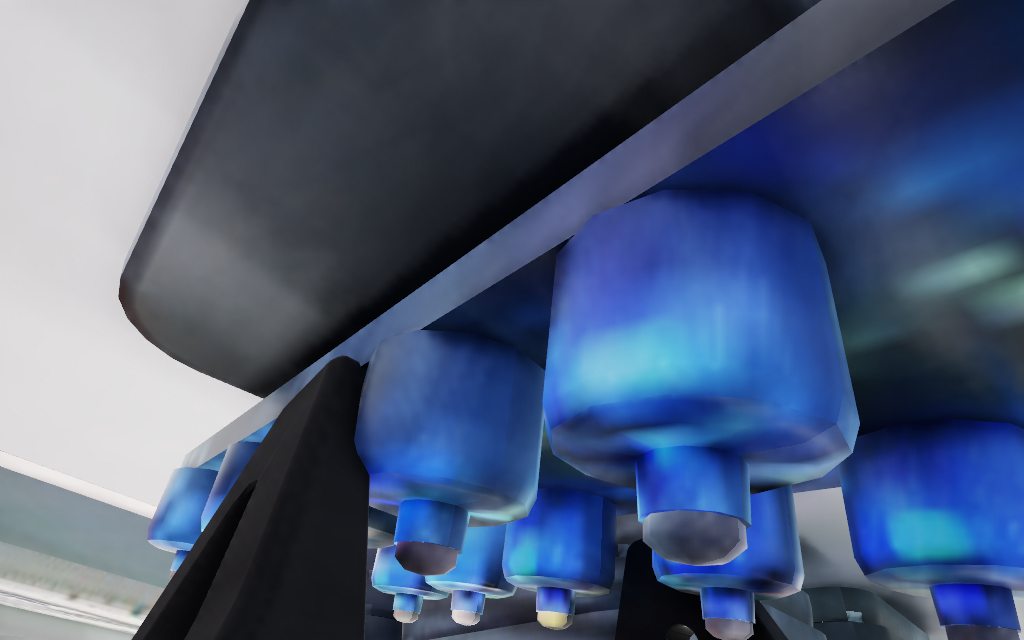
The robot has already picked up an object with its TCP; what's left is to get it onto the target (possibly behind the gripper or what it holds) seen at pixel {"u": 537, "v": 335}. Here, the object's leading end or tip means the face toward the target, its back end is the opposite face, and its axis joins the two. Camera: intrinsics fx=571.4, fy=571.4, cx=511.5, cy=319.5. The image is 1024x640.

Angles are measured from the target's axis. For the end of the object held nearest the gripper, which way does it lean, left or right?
left
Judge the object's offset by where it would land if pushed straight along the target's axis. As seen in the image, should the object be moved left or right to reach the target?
Left
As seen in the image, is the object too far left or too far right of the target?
Too far right
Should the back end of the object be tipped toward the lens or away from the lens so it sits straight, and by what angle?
Toward the lens, 9°
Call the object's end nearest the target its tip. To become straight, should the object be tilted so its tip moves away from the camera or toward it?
It should be tilted so its tip moves away from the camera.
